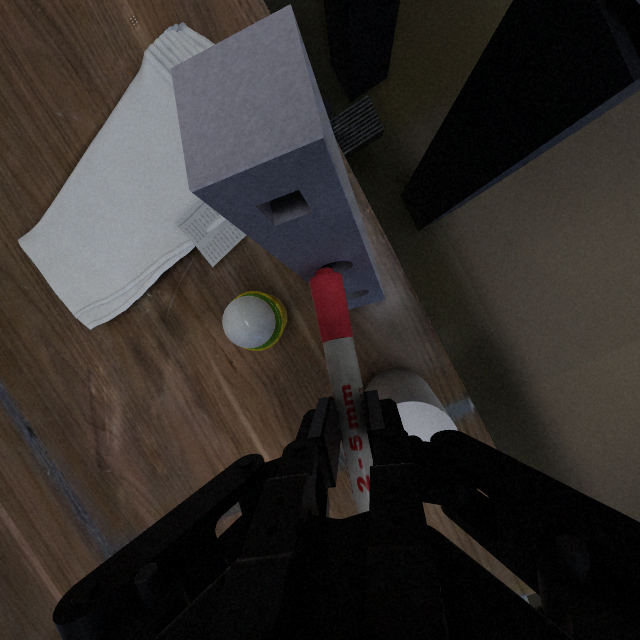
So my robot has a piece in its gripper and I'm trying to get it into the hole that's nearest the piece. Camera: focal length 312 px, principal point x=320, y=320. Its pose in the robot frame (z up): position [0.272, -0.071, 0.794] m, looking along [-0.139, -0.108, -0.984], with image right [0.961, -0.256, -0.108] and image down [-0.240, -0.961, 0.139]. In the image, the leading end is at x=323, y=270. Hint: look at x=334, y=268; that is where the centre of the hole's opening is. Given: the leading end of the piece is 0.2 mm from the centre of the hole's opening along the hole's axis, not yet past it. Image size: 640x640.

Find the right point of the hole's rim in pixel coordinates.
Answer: x=353, y=264
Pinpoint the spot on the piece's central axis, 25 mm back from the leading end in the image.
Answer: x=332, y=315
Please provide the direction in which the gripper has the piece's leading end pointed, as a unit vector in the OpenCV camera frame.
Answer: [-0.18, -0.96, 0.20]
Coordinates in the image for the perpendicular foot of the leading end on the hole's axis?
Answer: x=334, y=269
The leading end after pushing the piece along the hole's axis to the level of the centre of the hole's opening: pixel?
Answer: x=323, y=270
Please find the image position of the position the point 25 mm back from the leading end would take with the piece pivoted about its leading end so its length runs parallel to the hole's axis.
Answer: x=334, y=315
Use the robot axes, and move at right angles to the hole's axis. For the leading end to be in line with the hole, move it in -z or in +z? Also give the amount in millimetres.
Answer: 2.2 mm -z
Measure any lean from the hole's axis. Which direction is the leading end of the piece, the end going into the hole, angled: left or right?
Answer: right
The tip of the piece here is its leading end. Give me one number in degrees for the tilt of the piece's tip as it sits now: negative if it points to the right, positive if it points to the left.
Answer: -2°
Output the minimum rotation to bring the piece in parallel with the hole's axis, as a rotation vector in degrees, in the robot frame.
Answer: [1, 0, 2]
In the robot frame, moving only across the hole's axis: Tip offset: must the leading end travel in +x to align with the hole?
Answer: yes
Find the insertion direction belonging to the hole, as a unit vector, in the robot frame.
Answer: [0.00, 0.96, -0.29]
